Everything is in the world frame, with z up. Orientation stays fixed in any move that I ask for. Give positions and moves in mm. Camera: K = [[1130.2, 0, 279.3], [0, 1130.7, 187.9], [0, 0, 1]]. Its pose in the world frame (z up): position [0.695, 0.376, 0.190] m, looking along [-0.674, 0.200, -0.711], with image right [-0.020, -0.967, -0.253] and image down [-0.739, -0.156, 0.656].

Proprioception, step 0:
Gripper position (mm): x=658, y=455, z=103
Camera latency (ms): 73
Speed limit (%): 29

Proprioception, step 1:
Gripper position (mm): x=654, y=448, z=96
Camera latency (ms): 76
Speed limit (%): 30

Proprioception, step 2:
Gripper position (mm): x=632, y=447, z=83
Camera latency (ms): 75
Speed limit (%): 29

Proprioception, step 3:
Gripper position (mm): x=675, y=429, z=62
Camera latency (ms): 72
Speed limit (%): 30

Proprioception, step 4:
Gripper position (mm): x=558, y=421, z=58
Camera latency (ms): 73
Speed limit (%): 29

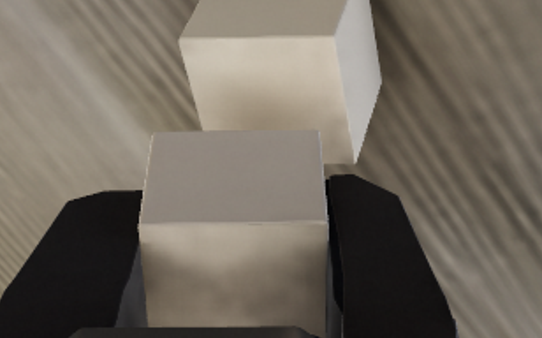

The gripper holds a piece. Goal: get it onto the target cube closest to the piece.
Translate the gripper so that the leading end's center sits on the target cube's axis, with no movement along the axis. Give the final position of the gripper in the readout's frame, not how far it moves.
x=564, y=421, z=58

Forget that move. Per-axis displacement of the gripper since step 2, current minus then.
x=-74, y=-26, z=-25
